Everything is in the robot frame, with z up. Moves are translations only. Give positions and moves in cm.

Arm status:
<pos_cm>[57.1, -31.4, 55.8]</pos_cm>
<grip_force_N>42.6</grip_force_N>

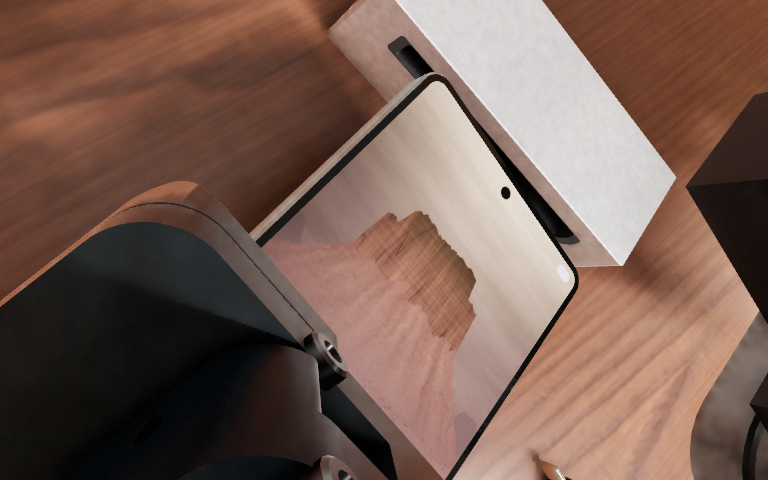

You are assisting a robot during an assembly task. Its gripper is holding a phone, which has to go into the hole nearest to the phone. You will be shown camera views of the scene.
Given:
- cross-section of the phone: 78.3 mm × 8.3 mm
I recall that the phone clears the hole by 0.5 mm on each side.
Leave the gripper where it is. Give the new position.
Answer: [57.1, -31.4, 55.8]
